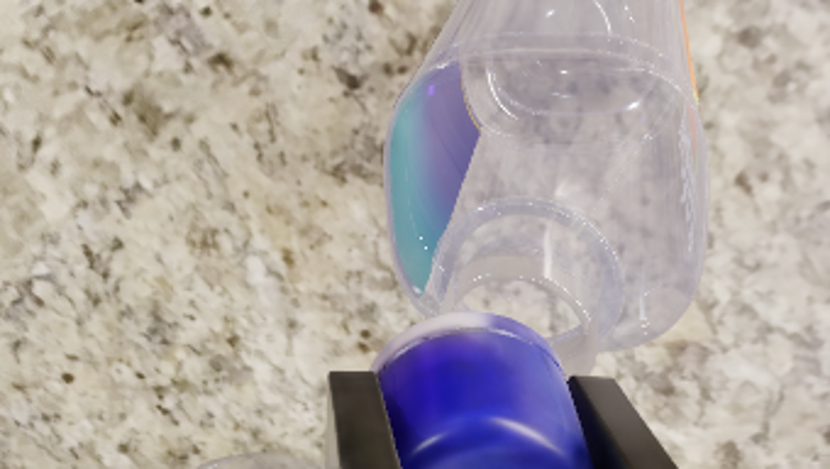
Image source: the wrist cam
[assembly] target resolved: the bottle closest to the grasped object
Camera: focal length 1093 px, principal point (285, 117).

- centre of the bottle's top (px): (515, 341)
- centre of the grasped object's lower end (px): (463, 391)
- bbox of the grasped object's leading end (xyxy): [363, 310, 564, 466]
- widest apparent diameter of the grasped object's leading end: 202 px
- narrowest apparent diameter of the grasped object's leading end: 155 px
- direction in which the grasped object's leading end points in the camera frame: [0.00, -0.45, 0.89]
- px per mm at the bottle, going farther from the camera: 5.4
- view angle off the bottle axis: 32 degrees
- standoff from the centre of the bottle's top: 10.0 mm
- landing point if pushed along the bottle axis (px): (471, 356)
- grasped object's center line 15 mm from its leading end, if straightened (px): (448, 451)
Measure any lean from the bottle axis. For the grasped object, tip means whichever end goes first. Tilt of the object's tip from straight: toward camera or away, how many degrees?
Toward, 4°
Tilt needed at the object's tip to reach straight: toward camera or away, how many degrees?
Away, 4°
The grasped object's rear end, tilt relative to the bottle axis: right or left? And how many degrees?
right, 17 degrees
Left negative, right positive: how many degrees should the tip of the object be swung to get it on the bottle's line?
17°
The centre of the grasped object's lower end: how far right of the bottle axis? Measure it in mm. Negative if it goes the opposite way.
-6.1
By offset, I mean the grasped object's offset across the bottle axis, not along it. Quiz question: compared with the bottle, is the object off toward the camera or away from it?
Away from it
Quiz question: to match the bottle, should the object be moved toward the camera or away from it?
Toward it
